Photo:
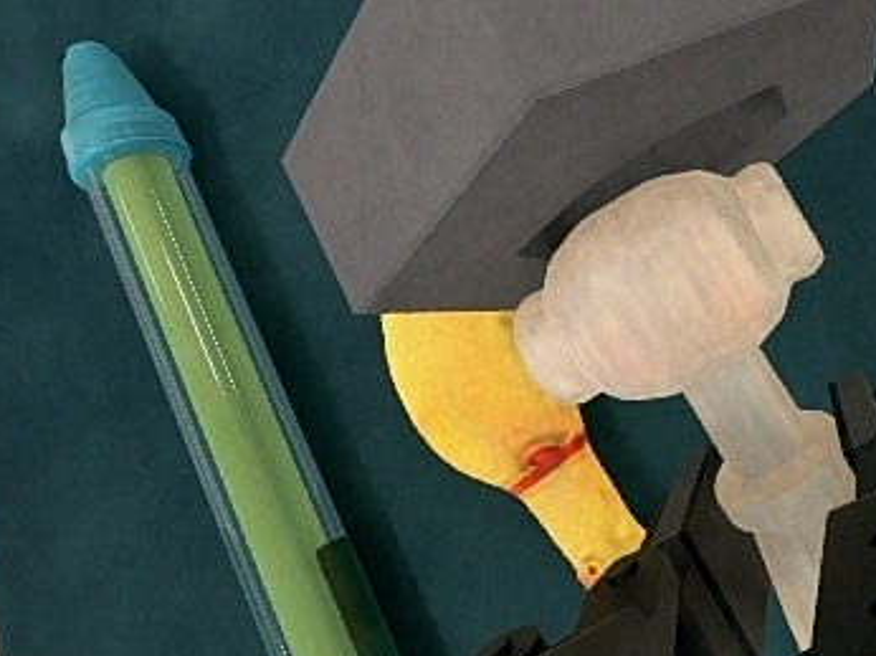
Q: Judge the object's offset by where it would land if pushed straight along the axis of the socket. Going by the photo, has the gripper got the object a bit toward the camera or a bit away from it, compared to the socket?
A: A bit toward the camera, 13 mm.
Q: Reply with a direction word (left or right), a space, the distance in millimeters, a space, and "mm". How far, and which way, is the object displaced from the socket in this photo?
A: left 8 mm
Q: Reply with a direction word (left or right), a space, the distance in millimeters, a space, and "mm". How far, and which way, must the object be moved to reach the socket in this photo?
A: right 8 mm
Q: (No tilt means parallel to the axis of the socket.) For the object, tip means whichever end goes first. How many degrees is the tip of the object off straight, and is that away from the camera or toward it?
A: 21°, toward the camera
